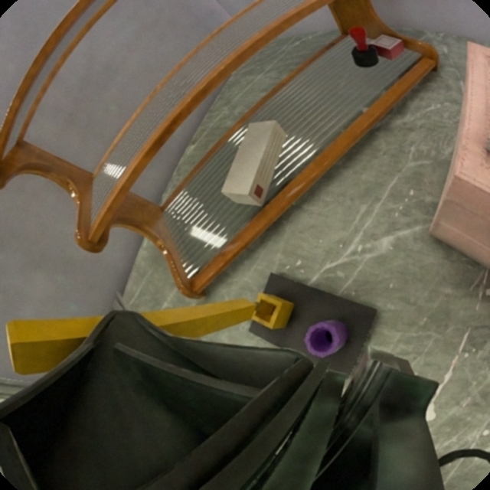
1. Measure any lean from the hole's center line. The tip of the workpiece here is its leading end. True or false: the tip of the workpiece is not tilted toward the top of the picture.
False

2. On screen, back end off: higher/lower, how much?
Lower, 9°

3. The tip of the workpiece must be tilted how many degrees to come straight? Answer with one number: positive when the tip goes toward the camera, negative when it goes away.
+6°

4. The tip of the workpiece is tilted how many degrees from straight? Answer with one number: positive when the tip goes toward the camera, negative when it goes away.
-6°

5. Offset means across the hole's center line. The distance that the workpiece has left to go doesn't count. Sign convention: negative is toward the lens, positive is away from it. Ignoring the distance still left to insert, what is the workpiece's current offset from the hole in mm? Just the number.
6.4

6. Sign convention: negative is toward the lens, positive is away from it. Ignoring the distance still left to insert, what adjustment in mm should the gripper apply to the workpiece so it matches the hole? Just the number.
-6.4

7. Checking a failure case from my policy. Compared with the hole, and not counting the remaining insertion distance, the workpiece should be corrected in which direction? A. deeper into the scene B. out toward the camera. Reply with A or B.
B

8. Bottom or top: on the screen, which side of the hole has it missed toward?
top

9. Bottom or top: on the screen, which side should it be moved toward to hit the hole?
bottom

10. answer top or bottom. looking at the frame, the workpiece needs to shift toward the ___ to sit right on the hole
bottom
